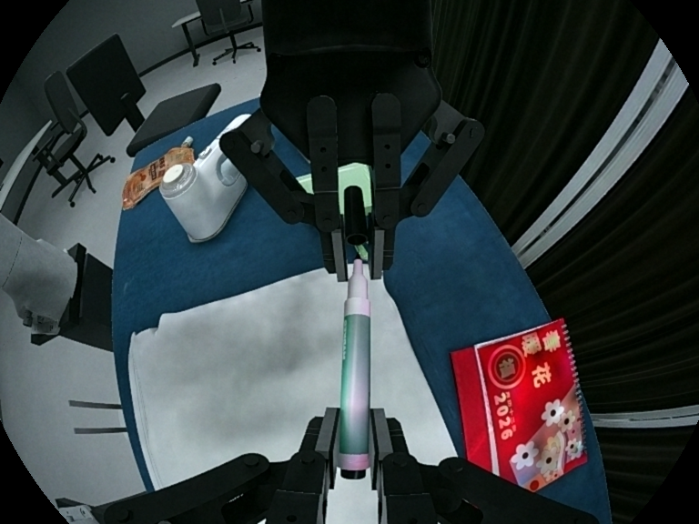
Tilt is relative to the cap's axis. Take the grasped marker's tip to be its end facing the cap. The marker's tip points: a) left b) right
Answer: b

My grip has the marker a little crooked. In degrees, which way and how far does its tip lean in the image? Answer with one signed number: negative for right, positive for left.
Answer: -4°

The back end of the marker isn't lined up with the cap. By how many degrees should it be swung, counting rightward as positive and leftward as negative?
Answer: +4°

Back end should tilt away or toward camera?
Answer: away
